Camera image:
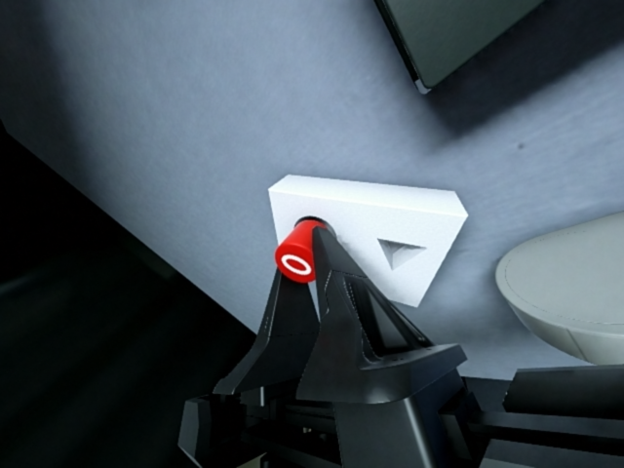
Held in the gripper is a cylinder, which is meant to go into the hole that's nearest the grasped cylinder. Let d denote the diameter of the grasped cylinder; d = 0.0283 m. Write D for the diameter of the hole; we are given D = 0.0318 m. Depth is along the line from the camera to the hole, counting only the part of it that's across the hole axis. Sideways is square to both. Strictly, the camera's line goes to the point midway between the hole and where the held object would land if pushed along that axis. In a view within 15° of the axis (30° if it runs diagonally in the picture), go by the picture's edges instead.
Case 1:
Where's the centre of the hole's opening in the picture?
[314, 235]

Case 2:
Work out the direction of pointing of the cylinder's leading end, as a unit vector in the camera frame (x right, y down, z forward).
[0.35, -0.50, 0.79]

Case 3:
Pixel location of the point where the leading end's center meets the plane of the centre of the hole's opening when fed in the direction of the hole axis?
[315, 235]

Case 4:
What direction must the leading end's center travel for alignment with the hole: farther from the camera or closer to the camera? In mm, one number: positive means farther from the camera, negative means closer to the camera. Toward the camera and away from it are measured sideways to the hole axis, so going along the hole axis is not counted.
0

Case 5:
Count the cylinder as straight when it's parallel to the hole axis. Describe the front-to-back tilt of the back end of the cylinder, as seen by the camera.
Leaning toward the camera

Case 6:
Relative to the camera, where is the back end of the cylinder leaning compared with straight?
Toward the camera
